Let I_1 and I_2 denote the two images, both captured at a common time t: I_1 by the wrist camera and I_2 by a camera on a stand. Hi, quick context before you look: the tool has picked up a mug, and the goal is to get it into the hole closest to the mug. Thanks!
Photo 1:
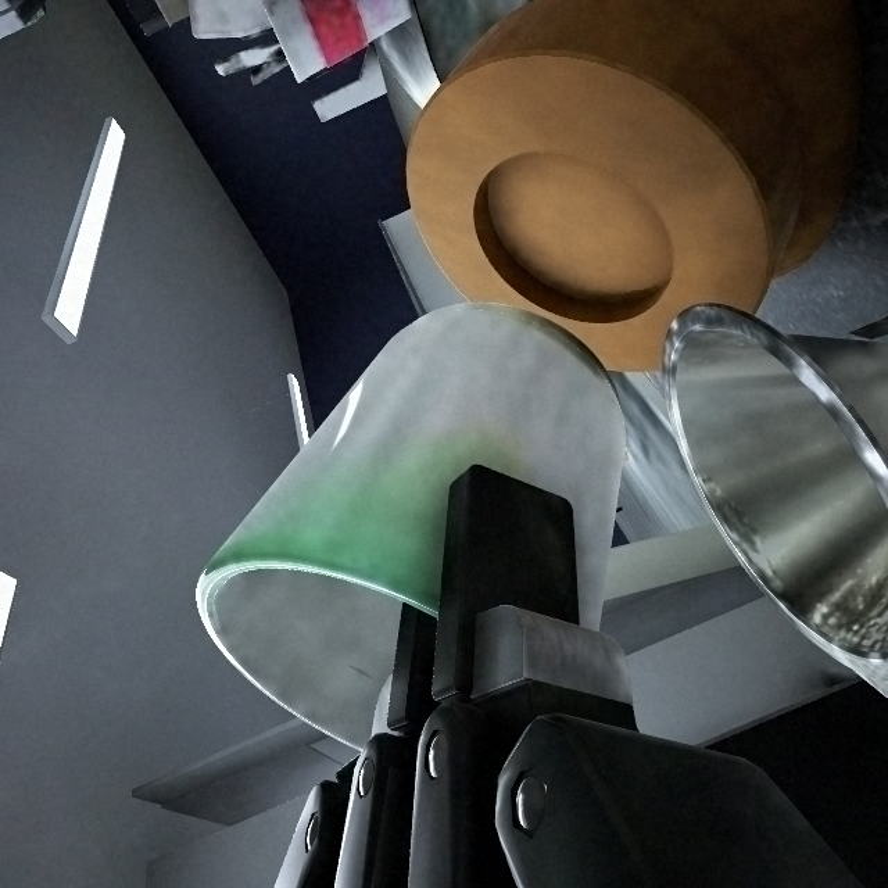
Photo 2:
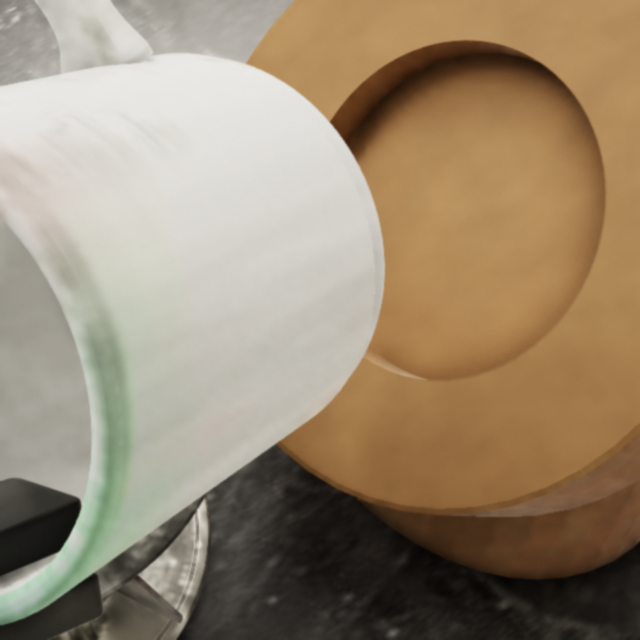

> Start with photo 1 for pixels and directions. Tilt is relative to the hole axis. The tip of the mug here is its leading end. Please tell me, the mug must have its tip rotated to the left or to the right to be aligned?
To the right.
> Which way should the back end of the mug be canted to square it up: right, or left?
It should be canted left.
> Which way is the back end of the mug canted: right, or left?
It's canted right.
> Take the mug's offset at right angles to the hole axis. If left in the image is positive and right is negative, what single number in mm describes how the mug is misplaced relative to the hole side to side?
-8 mm
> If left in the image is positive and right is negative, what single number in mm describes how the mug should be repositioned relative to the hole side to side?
+8 mm
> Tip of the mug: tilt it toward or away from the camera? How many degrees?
Toward, 22°
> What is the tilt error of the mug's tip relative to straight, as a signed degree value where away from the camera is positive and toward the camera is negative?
+22°
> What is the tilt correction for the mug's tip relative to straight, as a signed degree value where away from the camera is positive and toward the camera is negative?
-22°
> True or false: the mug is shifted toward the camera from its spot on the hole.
True
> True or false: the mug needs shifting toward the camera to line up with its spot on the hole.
False
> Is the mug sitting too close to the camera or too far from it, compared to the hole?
Too close
